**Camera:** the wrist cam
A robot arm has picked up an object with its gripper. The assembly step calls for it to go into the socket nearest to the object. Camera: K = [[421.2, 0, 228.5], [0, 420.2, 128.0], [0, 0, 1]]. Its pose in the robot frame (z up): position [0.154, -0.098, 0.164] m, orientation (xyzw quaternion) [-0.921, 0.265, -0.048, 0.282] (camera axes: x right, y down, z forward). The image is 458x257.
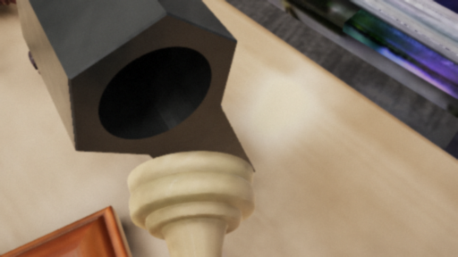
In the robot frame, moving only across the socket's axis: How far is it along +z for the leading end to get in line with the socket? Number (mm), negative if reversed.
2.0
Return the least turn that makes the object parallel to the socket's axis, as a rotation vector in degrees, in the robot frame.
[-4, 0, 25]
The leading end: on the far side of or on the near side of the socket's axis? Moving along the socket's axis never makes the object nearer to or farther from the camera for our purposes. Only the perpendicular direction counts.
Far side
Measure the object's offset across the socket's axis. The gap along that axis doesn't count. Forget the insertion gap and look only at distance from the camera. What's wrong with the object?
Too far from the camera.
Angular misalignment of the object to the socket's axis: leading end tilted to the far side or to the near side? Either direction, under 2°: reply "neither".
neither
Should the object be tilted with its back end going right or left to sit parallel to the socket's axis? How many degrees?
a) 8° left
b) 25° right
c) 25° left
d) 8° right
b
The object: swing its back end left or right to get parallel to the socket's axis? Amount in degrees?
Right, 25°
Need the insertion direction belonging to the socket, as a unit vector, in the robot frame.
[0.00, 1.00, 0.00]
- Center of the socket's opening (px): x=158, y=96
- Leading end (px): x=191, y=177
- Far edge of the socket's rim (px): x=176, y=125
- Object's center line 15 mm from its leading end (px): x=195, y=242
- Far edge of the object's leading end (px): x=205, y=198
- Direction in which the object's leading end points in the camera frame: [-0.11, -0.86, 0.49]
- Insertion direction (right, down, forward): [-0.51, -0.70, 0.49]
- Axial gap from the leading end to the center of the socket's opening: 24.2 mm
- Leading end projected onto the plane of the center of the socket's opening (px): x=147, y=107
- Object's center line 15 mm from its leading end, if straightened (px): x=224, y=230
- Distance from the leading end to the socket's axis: 4.1 mm
